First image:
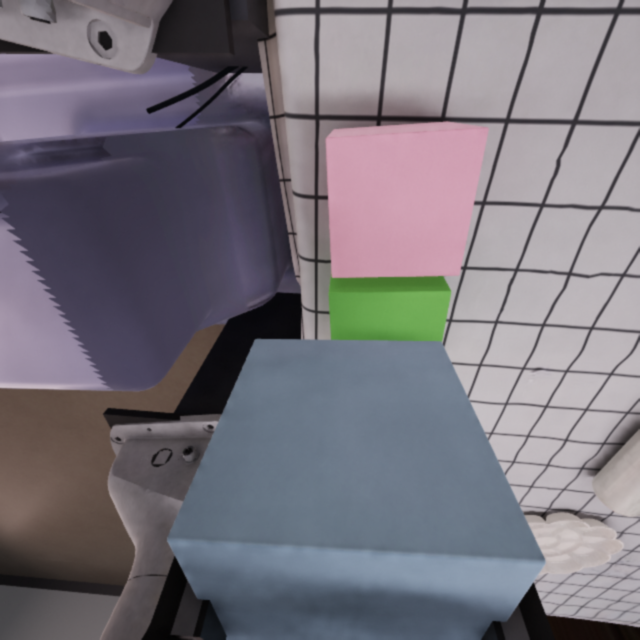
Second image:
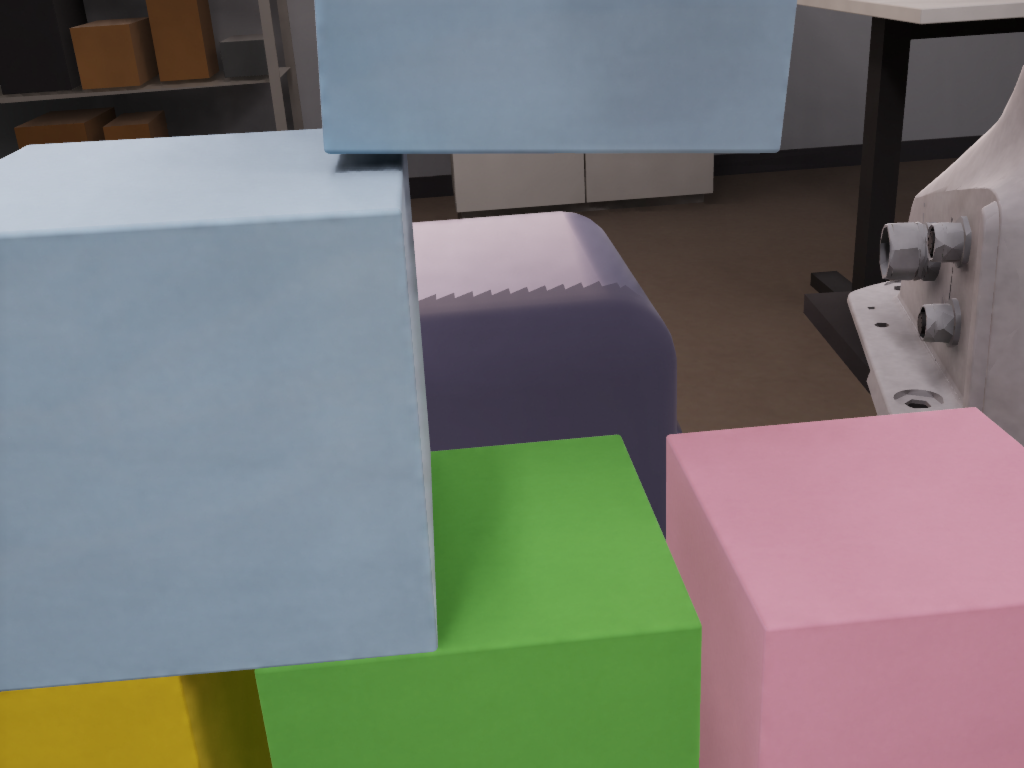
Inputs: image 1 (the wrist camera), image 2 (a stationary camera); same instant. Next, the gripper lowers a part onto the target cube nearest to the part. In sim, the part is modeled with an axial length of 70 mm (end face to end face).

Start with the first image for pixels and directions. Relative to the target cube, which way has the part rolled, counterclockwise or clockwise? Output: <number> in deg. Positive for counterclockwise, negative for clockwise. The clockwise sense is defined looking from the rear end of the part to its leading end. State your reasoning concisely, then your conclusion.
Across its leading end, its midline runs from (265, 404) to (428, 409)
Matched to the target cube, that would run from (265, 406) to (428, 407)
So it's rolled about 2° clockwise
Final answer: -2

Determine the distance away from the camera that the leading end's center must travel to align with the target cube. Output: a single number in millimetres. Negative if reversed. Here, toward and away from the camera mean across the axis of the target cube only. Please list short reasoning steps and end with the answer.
The first image: leading end at (345, 407), target cube at (387, 321)
The second image: leading end at (536, 114), target cube at (547, 523)
Let g be the gap along the axis, d the offset away from the first image's camera, and s the offset to the right in the first image
s ≈ -23.6 mm
In the first image it looks 33.5 mm out along the axis: 0.57 g + 0.82 d + 0.09 s = 33.5
In the second image it looks 73.6 mm out along the axis: 0.86 g - 0.09 d - 0.51 s = 73.6
Solving: g = 71.0 mm, d = -5.9 mm
Final answer: +5.9

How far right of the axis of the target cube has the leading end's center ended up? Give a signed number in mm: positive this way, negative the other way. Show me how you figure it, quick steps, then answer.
Leading end at (345, 407), target cube at (387, 321)
Gap along the axis ≈ 71.2 mm
Pushed straight on, it lands at (347, 316)
Its miss has a component of 39.0 px left
Scale that way ≈ 1.65 px/mm
Offset = 39.0 / 1.65 = 23.6 mm
Final answer: -23.6

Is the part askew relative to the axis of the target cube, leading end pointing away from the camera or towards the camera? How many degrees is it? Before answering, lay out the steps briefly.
If it were straight, the part would be seen about 49° from end-on
It's seen about 45° from end-on
Its rear end leans 49 - 45 = 4° towards the camera, so its leading end points away from the camera
Final answer: Away, 4 degrees

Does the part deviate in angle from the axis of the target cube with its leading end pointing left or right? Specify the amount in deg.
Left, 2 degrees
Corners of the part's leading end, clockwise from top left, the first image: (254, 337), (441, 340), (417, 462), (273, 456)
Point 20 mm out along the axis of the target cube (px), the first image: (390, 341)
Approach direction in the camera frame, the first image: [0.09, -0.55, 0.83]
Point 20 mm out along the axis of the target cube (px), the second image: (542, 426)
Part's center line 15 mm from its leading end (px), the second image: (538, 27)
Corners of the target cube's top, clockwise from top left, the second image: (432, 448), (622, 431), (706, 625), (440, 652)
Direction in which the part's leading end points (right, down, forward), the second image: [-0.01, 0.91, 0.41]
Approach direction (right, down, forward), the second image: [0.06, 0.92, 0.39]
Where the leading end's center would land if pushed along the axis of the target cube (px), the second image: (552, 462)

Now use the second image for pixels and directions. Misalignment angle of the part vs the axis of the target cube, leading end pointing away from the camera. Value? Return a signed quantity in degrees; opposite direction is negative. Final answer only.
+1
